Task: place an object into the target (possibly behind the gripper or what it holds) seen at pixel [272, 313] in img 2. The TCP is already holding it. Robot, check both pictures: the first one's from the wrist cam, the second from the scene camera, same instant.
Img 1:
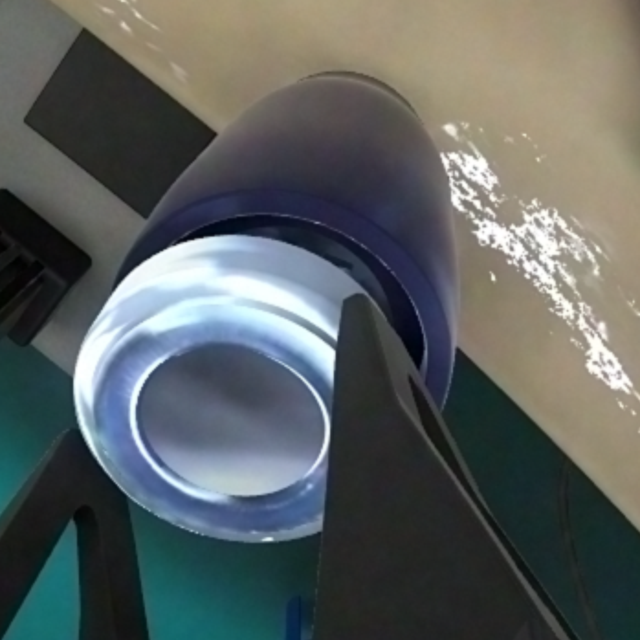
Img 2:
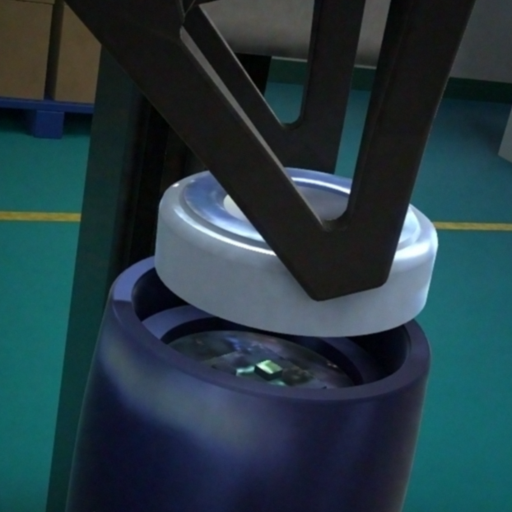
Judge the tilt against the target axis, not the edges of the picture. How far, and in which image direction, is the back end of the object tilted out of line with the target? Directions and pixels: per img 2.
4° to the left
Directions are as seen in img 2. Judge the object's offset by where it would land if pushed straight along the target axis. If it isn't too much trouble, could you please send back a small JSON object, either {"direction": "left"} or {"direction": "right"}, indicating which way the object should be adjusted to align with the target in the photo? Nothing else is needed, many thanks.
{"direction": "left"}
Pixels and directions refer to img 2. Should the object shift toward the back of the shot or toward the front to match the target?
Toward the front
